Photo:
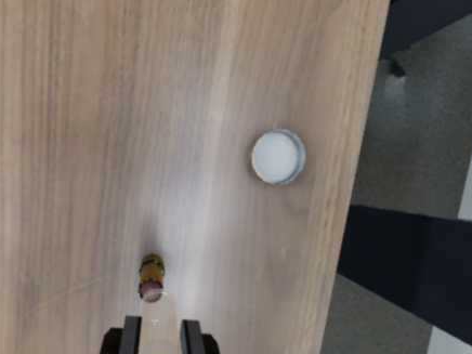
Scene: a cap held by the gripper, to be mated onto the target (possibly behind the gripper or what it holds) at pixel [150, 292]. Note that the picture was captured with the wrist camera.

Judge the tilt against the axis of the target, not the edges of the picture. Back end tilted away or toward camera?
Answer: away

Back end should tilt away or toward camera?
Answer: toward

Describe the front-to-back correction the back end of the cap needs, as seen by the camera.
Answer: Leaning toward the camera

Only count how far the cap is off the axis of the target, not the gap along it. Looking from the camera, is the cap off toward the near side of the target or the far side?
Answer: Near side

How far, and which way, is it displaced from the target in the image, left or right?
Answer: 4.4 mm right

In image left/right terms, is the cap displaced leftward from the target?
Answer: No

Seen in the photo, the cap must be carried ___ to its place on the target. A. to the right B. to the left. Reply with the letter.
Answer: B
